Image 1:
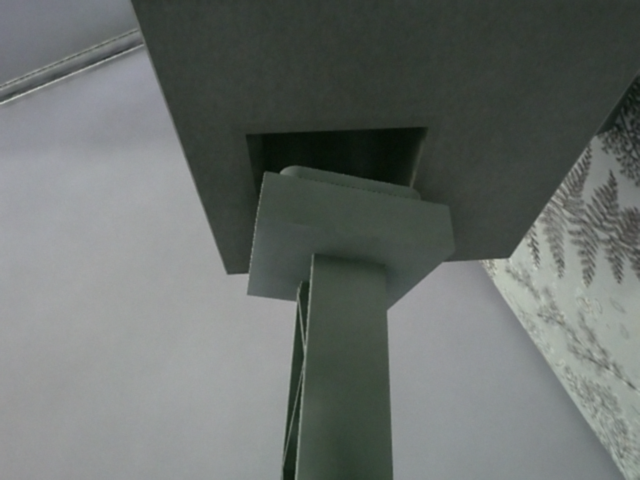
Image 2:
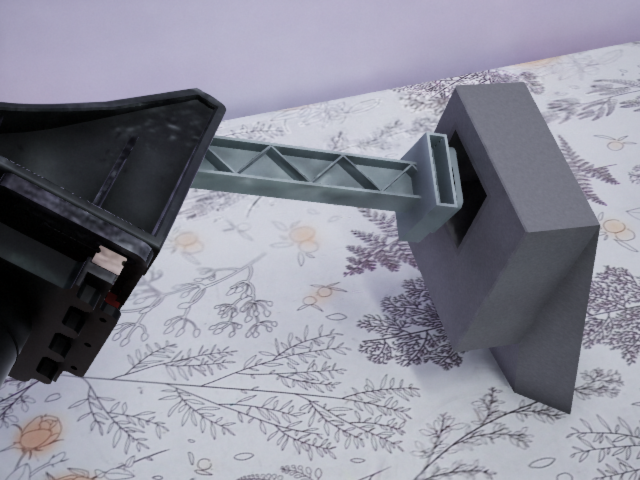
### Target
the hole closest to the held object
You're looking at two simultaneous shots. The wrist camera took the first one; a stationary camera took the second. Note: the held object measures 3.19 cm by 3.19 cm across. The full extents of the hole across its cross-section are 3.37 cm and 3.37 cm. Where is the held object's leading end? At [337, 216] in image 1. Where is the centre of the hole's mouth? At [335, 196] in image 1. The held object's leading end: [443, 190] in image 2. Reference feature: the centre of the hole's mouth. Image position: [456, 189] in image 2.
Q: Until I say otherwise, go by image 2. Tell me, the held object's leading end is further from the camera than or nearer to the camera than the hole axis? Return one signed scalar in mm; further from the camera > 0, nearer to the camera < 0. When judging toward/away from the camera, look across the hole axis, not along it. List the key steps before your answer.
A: Image 2: leading end at [443, 190], hole at [456, 189]
Image 1: leading end at [337, 216], hole at [335, 196]
Let g be the gap along the axis, d the offset away from image 2's camera, and s the offset downward in image 2
s ≈ -0.1 mm
In image 2 it looks 5.1 mm out along the axis: 0.88 g + 0.48 d = 5.1
In image 1 it looks -0.1 mm across the axis (right is positive): 0.71 d + 0.7 s = -0.1
Solving: g = 5.8 mm, d = 0.0 mm
Final answer: 0.0
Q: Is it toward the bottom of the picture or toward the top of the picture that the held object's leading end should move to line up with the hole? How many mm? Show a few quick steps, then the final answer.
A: Leading end at [443, 190], hole at [456, 189]
Gap along the axis ≈ 5.8 mm
Pushed straight in, it lands at [456, 189]
Its miss has a component of 0.3 px toward the top of the picture
Scale that way ≈ 2.53 px/mm
Offset = 0.3 / 2.53 = 0.1 mm
Final answer: Down, 0.1 mm
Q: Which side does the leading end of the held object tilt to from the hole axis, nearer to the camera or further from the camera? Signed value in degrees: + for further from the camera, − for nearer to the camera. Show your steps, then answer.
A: If it were straight, the held object would be seen about 62° from end-on
It's seen about 61° from end-on
Its tail end leans 62 - 61 = 1° nearer to the camera, so its leading end points further from the camera
Final answer: +1
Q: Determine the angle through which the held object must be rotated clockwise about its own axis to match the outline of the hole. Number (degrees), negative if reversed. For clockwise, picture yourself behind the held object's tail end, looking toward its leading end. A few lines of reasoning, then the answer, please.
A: Across its leading end, its midline runs from [439, 160] to [448, 221]
Matched to the hole, that would run from [435, 164] to [451, 217]
So it's rolled about 12° clockwise
Final answer: -12
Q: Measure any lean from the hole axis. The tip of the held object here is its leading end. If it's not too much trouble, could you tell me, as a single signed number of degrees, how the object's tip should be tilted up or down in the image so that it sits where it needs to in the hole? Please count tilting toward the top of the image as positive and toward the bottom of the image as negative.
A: +11°
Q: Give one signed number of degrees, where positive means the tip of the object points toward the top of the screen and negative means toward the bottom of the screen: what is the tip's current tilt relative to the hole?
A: -11
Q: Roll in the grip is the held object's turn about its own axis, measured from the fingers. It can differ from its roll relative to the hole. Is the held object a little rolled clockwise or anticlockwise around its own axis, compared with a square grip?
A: Clockwise
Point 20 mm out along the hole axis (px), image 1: [345, 272]
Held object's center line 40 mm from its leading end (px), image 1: [328, 431]
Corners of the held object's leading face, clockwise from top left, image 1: [281, 160], [426, 189], [376, 255], [266, 237]
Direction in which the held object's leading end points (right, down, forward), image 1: [0.06, -0.86, 0.51]
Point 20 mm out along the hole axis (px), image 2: [411, 193]
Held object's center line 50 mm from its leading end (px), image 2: [327, 176]
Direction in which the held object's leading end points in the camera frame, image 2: [0.91, 0.09, 0.39]
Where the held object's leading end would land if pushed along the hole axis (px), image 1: [334, 196]
